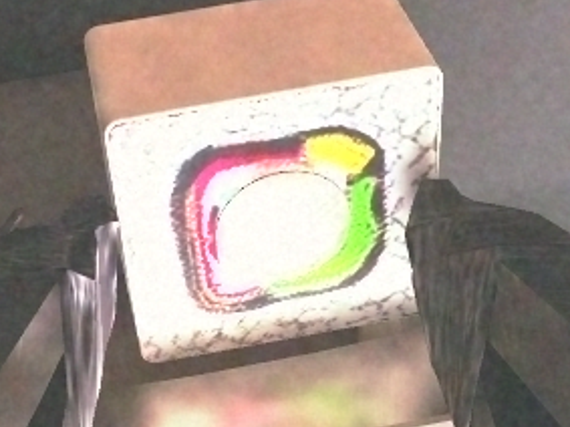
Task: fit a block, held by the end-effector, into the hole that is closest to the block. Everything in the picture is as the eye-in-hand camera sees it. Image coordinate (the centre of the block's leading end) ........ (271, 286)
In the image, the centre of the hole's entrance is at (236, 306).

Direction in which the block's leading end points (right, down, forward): [0.08, 0.76, 0.65]
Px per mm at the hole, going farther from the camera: 4.8
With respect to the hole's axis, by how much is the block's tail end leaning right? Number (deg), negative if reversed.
1
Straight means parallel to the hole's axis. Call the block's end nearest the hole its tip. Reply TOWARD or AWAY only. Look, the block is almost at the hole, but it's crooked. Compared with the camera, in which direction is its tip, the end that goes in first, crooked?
AWAY
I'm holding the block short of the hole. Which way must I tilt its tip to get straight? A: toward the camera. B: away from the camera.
A
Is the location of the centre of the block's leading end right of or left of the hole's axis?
Right
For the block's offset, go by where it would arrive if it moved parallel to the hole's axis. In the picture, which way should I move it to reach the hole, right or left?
left
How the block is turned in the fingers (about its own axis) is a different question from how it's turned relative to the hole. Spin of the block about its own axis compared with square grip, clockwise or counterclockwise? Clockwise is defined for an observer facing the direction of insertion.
Counterclockwise
